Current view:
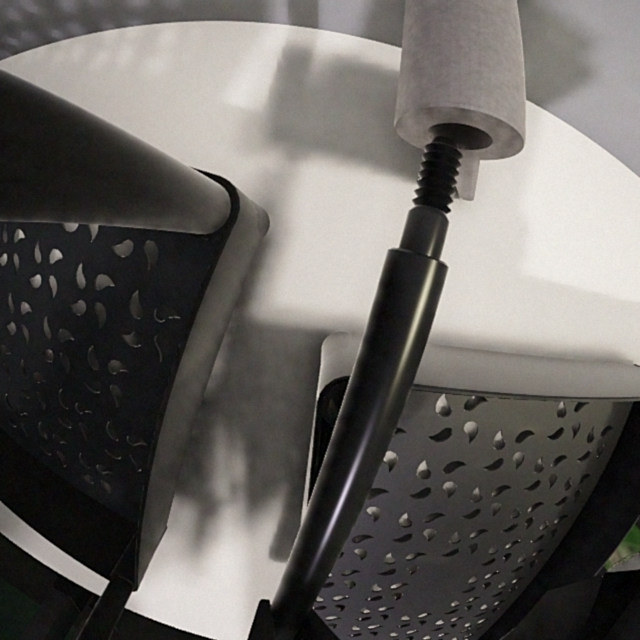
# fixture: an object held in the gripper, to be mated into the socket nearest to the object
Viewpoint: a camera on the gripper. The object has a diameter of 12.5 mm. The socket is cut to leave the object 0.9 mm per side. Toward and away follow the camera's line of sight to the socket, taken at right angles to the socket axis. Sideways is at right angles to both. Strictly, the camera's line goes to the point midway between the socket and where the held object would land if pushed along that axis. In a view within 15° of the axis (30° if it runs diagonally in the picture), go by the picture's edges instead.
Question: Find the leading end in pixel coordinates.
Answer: [445, 142]
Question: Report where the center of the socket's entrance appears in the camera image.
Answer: [459, 137]
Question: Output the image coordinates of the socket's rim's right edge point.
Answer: [492, 143]
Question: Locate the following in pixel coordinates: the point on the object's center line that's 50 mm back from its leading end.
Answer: [382, 376]
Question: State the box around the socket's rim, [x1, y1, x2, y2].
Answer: [426, 122, 492, 149]
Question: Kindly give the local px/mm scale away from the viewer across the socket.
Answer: 1.7
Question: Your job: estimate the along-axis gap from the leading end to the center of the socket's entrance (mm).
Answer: 2.7 mm
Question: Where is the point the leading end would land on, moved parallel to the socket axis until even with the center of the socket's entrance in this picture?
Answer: [446, 130]
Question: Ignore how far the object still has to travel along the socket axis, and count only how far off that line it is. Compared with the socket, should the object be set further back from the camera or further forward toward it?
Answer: Further back
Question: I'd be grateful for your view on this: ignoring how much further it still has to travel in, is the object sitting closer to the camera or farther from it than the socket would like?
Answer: closer
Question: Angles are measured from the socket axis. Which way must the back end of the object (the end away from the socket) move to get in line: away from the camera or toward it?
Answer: Away from the camera
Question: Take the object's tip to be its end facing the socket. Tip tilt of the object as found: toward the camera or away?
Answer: As found, the tip is tilted 5° away from the camera.
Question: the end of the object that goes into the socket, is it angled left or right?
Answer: right
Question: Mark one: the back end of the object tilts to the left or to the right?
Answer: left
